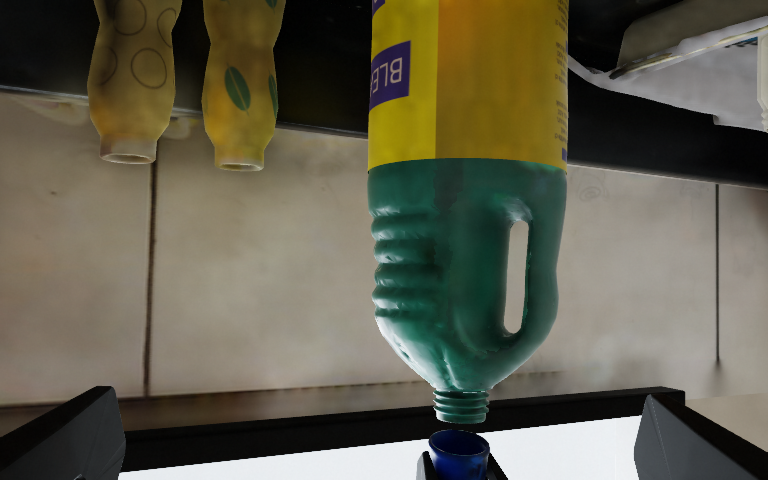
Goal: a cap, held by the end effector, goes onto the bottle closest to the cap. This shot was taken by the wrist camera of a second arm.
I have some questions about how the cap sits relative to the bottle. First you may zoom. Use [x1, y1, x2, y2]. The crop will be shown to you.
[390, 350, 520, 480]
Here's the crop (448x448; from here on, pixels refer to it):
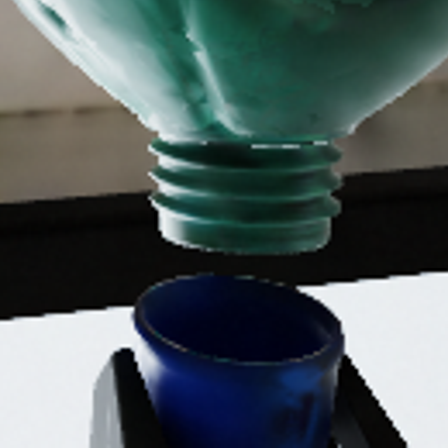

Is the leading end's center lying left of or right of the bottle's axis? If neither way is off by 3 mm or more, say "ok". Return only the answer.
ok

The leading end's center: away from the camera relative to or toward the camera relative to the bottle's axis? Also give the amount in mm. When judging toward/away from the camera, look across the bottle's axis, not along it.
Hard to tell from this view: somewhere between 0.0 mm and 12.0 mm away. A closer look or another angle would help.

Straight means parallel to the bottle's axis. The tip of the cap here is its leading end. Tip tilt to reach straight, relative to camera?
10.9° away from the camera.
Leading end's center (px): (238, 318)
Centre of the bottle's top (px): (244, 235)
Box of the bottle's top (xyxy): [160, 218, 329, 254]
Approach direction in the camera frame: [0.03, -1.00, 0.05]
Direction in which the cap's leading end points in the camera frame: [0.06, -0.99, -0.14]
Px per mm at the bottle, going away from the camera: 1.3

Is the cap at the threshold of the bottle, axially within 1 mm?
No
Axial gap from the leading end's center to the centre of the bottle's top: 13.8 mm
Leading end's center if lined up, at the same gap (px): (242, 322)
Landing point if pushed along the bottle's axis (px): (240, 232)
